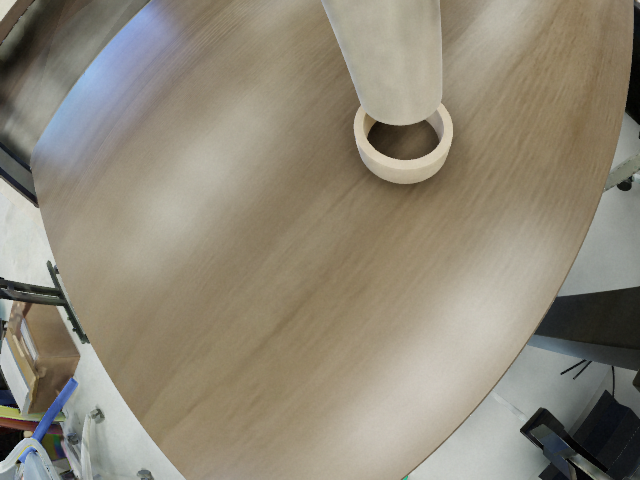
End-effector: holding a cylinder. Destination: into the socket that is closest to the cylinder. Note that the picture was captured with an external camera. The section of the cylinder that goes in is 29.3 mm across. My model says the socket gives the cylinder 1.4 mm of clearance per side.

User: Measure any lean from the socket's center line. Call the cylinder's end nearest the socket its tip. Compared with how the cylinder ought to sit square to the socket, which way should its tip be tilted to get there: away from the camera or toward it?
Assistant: Away from the camera
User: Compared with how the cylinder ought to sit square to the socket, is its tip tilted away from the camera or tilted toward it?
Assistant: Toward it
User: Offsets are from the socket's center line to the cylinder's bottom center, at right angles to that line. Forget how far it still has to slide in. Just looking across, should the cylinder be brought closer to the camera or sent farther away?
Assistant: closer
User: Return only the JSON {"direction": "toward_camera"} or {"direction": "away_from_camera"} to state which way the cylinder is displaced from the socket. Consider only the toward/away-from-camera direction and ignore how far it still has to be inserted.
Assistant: {"direction": "away_from_camera"}
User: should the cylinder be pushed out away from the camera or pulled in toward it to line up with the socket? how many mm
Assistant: pulled in toward the camera, 1 mm
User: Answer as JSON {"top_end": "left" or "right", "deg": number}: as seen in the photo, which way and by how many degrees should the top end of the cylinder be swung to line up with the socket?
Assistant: {"top_end": "right", "deg": 5}
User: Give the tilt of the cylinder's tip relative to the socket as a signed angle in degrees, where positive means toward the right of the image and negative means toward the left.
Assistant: +5°
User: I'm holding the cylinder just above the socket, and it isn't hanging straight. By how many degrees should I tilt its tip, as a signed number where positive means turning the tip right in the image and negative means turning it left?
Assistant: -5°
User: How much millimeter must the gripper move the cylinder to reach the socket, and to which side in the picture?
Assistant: 1 mm to the right
